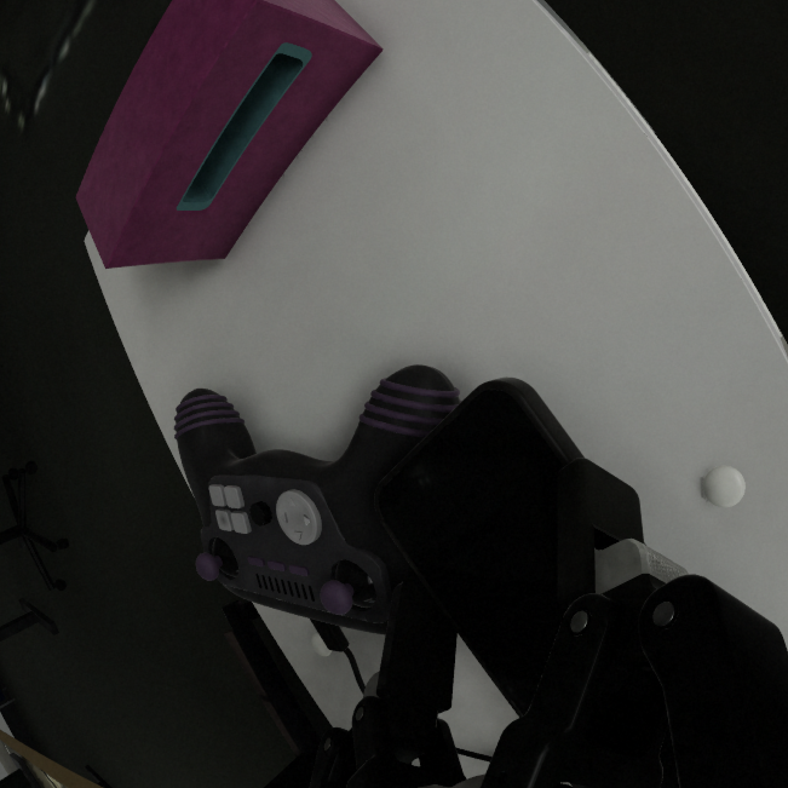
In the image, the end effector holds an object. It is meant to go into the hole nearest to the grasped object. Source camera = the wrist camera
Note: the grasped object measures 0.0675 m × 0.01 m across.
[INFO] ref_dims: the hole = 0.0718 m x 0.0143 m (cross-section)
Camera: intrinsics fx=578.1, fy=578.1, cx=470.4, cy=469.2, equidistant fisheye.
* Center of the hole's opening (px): (238, 132)
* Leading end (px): (431, 435)
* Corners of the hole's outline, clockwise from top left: (277, 52), (306, 61), (209, 202), (181, 202)
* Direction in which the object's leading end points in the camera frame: [-0.57, -0.81, 0.11]
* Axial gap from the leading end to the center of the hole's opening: 136 mm
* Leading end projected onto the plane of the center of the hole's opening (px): (225, 125)
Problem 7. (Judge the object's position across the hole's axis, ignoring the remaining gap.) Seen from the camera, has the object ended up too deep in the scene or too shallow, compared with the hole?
Too shallow
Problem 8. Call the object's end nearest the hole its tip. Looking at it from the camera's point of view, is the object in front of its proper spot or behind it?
front
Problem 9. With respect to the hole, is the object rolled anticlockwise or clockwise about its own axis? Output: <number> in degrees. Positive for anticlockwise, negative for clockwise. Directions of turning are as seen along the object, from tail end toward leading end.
+4
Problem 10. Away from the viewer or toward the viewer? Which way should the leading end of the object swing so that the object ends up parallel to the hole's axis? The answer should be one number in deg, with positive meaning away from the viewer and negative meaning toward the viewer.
-5
